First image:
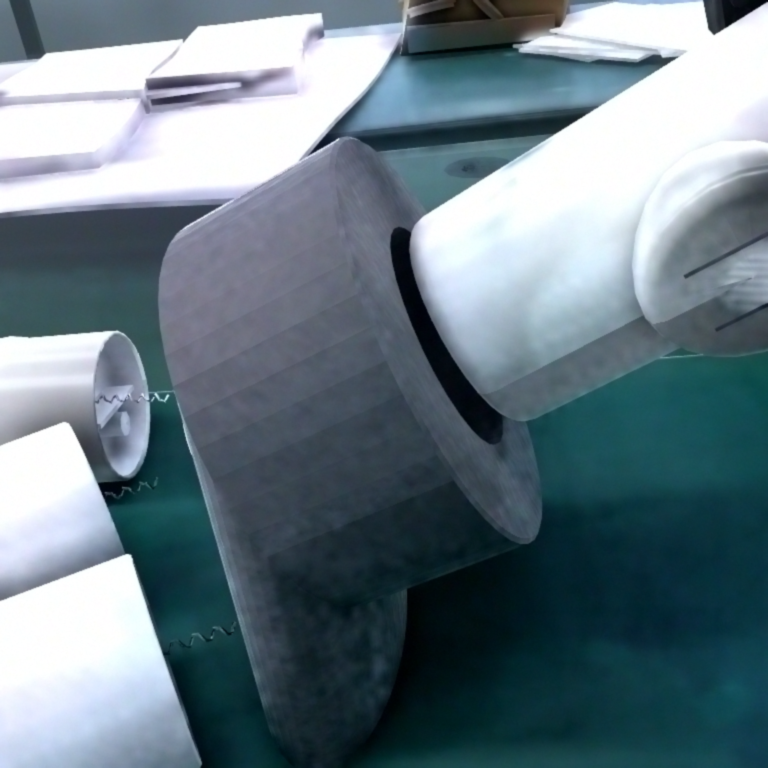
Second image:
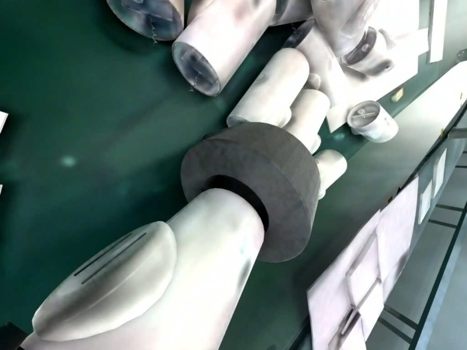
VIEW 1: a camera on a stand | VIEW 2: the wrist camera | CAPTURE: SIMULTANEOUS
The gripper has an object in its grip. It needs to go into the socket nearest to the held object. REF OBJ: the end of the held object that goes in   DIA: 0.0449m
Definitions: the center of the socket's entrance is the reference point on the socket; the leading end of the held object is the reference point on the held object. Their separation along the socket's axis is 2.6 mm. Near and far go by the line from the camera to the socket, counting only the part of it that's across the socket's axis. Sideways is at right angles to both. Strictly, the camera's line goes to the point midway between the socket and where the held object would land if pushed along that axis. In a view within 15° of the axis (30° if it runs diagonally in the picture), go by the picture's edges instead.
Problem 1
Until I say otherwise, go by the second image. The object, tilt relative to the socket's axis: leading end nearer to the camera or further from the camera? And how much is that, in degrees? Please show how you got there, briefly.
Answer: If it were straight, the object would be seen about 57° from end-on
It's seen about 52° from end-on
Its back end leans 57 - 52 = 5° nearer to the camera, so its leading end points further from the camera
Final answer: Further, 5°
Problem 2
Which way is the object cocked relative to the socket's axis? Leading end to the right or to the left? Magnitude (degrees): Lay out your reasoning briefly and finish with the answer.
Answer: Leading end at [229, 219]
50 mm back along its center line: [158, 313]
If it were straight, that would be at [153, 310]
The difference has a component of 4.8 px to the right
At about 2.91 px/mm, that's 4.8 / 2.91 = 1.6 mm
Its back end leans asin(1.6 / 50) = 2° that way, so its leading end points to the left
Final answer: Left, 2°
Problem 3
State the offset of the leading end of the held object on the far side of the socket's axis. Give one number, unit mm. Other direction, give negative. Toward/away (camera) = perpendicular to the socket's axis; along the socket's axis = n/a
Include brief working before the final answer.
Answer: The second image: leading end at [229, 219], socket at [231, 209]
The first image: leading end at [466, 324], socket at [449, 334]
Let g be the gap along the axis, d the offset away from the second image's camera, and s the offset to the right in the second image
s ≈ 2.6 mm
In the second image it looks 5.1 mm out along the axis: 0.81 g + 0.59 d - 0.01 s = 5.1
In the first image it looks 3.9 mm out along the axis: 0.97 g + 0.21 d + 0.09 s = 3.9
Solving: g = 2.7 mm, d = 5.0 mm
Final answer: 5.0
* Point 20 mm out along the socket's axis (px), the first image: [545, 289]
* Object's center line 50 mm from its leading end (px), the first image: [707, 191]
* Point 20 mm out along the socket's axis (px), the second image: [209, 234]
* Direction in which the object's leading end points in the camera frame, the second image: [0.47, -0.43, 0.77]
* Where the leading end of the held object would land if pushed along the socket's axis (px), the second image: [231, 216]
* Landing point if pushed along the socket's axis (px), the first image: [455, 330]
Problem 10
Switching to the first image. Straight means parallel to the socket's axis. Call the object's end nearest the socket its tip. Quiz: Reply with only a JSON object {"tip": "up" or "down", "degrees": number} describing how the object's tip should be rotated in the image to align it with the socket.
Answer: {"tip": "up", "degrees": 4}
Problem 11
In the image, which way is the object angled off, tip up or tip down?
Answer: Tip down
